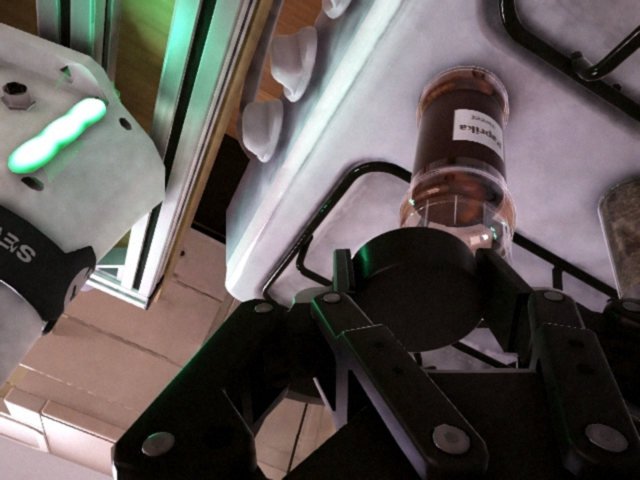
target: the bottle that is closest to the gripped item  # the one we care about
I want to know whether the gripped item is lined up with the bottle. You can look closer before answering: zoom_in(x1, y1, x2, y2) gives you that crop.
zoom_in(260, 120, 550, 410)
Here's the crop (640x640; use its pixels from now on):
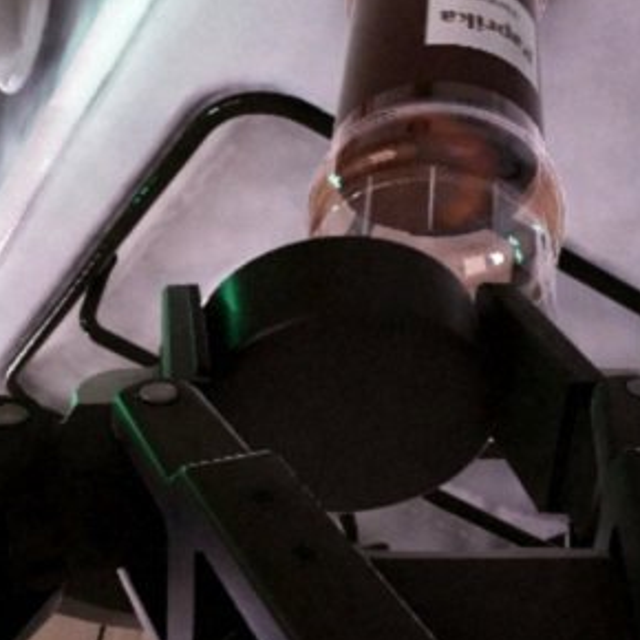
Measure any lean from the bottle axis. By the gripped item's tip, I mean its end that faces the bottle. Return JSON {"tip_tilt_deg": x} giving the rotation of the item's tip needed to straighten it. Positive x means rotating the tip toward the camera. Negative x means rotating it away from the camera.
{"tip_tilt_deg": 7.9}
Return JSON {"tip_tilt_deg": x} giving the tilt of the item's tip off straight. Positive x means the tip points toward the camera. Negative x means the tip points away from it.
{"tip_tilt_deg": -7.9}
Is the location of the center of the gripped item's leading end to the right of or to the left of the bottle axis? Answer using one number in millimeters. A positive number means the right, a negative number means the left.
-15.6
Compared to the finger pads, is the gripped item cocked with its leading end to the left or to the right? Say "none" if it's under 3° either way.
none
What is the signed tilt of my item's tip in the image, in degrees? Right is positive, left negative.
-12.0°
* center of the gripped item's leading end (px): (332, 344)
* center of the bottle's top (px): (425, 311)
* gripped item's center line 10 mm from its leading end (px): (339, 386)
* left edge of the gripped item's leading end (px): (191, 349)
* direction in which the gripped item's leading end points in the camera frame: [0.04, -0.64, 0.77]
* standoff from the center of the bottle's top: 10.6 mm
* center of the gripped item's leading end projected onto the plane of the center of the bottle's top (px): (338, 299)
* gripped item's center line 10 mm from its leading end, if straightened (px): (326, 390)
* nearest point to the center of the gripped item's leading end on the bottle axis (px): (423, 357)
